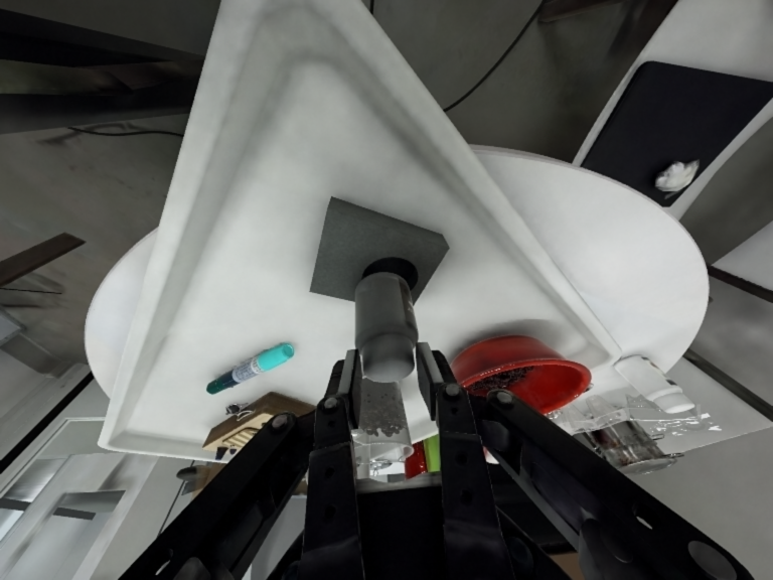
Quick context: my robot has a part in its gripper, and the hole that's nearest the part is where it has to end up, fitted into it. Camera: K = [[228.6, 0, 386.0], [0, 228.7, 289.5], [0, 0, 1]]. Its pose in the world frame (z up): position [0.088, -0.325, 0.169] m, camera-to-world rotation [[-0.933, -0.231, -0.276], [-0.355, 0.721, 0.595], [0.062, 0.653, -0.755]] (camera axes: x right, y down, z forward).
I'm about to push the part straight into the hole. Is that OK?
Not yet. Shift the part 7.3 mm right and 10.6 mm towards the camera. Then guide it straight in.
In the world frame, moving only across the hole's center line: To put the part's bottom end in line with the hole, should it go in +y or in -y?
-y
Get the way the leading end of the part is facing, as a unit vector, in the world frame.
[0.01, 0.01, -1.00]
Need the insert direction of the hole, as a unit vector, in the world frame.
[0.00, 0.00, -1.00]
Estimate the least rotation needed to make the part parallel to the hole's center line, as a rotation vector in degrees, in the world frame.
[0, 1, 0]
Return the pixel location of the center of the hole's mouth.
(390,279)
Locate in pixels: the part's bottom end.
(382,291)
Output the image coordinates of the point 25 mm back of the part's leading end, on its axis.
(384,313)
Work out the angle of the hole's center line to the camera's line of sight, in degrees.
39
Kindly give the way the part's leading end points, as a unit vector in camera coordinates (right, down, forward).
[-0.08, -0.65, 0.75]
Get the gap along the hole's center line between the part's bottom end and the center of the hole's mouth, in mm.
0.9
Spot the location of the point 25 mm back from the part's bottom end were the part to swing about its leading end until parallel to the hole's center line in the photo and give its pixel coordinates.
(383,313)
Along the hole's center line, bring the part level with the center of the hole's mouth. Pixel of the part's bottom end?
(382,290)
